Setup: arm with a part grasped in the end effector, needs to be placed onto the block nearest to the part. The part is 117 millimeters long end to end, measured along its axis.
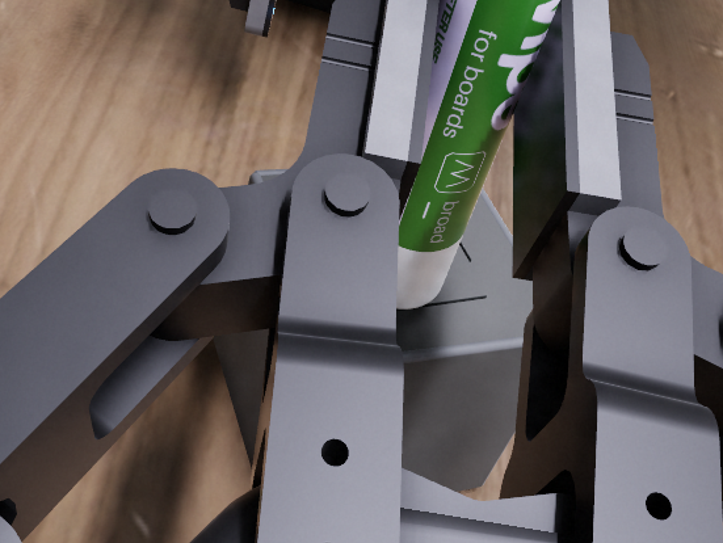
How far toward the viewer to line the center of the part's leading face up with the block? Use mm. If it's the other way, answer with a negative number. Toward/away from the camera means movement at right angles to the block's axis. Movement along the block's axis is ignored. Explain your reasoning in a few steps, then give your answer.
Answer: Bottom at (396, 269), block at (406, 250)
Gap along the axis ≈ 6.4 mm
Pushed straight on, it lands at (388, 292)
Its miss has a component of 45.8 px toward the viewer
Scale that way ≈ 3.42 px/mm
Offset = 45.8 / 3.42 = 13.4 mm
So: -13.4
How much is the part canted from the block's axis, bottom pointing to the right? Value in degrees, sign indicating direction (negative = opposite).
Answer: 1
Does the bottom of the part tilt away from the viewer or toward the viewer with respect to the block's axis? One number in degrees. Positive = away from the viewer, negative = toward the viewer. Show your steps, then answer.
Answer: If it were straight, the part would be seen about 47° from end-on
It's seen about 37° from end-on
Its tail end leans 47 - 37 = 10° toward the viewer, so its bottom points away from the viewer
So: 10
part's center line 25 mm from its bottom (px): (426, 186)
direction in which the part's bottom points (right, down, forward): [-0.17, 0.63, 0.76]
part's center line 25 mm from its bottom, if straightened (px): (435, 171)
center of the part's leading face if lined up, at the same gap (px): (415, 228)
